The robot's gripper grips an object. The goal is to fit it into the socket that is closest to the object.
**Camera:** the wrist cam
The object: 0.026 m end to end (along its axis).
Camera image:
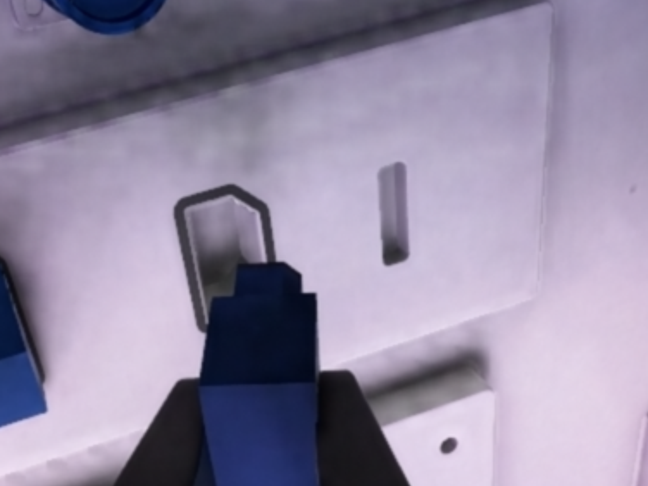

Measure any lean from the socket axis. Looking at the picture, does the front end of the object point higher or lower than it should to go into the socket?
higher
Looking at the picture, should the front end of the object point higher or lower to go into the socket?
lower
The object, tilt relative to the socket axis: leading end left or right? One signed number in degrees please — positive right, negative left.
23
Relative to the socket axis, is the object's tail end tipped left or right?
left
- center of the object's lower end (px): (273, 315)
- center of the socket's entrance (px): (230, 260)
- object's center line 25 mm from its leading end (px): (264, 449)
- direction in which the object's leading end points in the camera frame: [0.08, -0.69, 0.72]
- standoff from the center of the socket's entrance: 19.4 mm
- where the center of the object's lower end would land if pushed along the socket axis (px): (226, 259)
